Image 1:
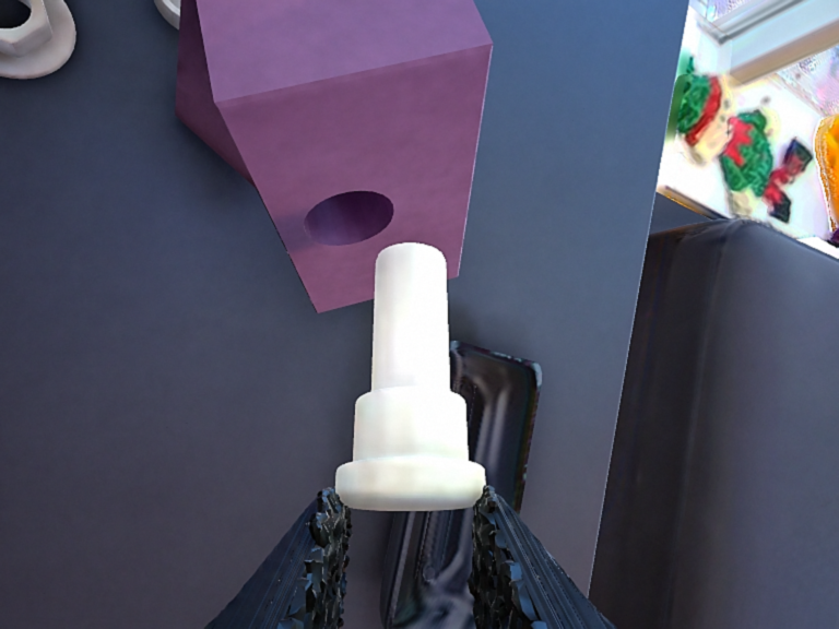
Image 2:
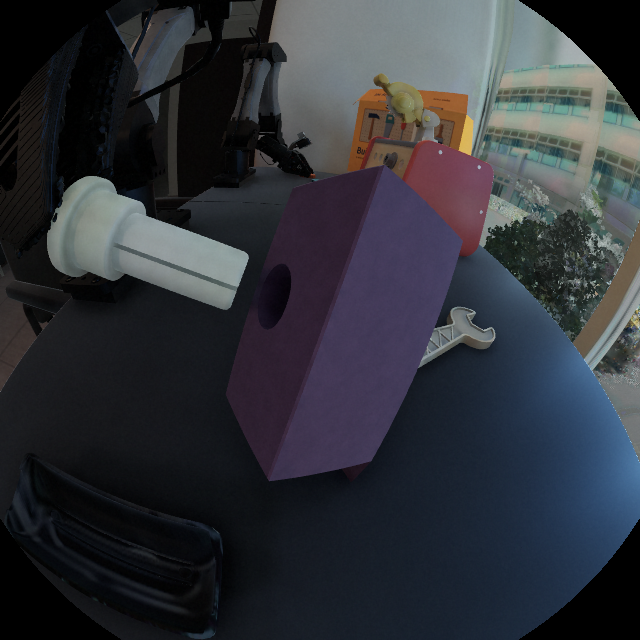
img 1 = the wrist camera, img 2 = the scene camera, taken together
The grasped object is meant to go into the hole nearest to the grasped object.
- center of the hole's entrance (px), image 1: (349, 220)
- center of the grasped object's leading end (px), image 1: (410, 259)
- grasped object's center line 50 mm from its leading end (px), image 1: (410, 502)
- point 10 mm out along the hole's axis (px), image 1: (359, 256)
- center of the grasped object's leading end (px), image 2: (239, 282)
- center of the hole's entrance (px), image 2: (272, 296)
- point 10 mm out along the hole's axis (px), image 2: (243, 287)
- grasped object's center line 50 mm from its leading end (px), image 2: (77, 223)
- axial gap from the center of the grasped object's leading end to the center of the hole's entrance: 15 mm
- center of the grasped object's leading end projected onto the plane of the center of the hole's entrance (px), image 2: (289, 296)
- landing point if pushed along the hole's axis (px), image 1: (393, 204)
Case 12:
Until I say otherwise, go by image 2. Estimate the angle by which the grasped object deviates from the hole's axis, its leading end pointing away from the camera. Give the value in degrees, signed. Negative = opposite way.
-15
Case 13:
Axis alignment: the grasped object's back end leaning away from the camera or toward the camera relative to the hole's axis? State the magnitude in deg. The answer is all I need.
away, 15 degrees
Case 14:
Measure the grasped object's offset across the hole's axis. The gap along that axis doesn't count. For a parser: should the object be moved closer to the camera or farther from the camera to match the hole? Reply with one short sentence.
It should be moved farther from the camera.
